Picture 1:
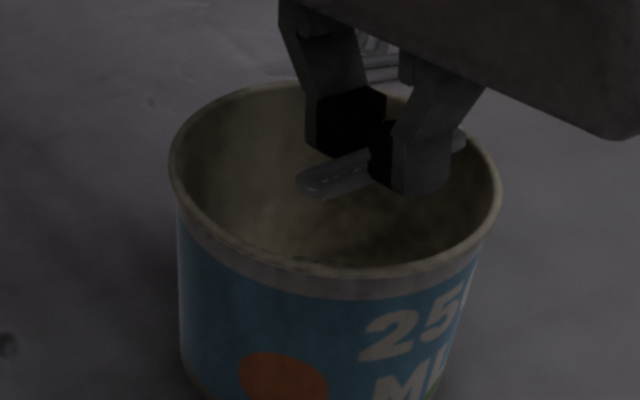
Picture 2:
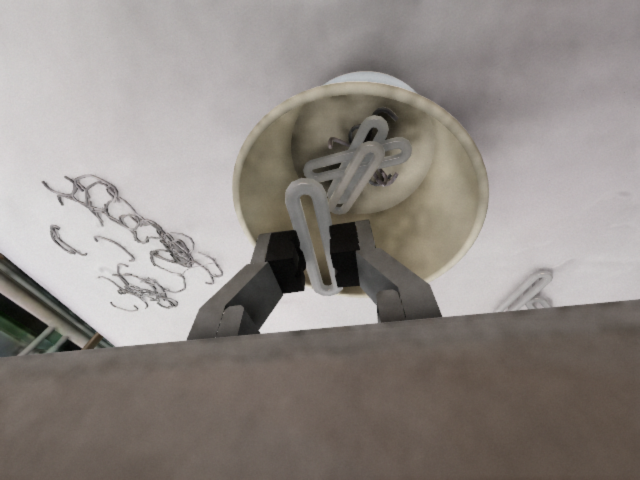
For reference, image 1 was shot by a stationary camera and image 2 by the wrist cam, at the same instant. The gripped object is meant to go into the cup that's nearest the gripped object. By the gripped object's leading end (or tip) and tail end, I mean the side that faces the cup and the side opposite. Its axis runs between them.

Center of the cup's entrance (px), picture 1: [336, 167]
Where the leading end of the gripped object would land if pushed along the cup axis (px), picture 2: [320, 235]

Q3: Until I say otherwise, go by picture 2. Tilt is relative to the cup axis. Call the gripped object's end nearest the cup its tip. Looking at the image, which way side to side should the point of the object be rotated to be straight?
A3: Right

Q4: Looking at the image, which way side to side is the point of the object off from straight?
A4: Left
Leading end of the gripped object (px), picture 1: [382, 166]
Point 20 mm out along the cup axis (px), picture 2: [344, 259]

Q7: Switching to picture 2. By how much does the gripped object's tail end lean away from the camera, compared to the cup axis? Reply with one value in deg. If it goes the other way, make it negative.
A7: -1
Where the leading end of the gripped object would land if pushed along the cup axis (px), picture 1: [380, 183]
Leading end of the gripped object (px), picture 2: [318, 244]
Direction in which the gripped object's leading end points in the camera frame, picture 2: [0.01, -0.66, 0.75]
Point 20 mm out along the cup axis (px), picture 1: [344, 108]

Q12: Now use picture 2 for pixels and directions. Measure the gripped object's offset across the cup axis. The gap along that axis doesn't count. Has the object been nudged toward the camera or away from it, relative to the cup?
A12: Away from it

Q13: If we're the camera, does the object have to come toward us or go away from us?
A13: toward us

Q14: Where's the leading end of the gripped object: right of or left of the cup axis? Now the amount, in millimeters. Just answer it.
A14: 10.3 mm left
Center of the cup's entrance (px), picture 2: [349, 223]

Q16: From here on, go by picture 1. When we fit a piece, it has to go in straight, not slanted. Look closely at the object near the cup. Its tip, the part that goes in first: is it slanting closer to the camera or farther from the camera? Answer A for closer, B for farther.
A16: A

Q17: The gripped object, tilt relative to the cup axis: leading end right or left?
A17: Right

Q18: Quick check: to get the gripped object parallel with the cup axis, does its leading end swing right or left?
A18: Left
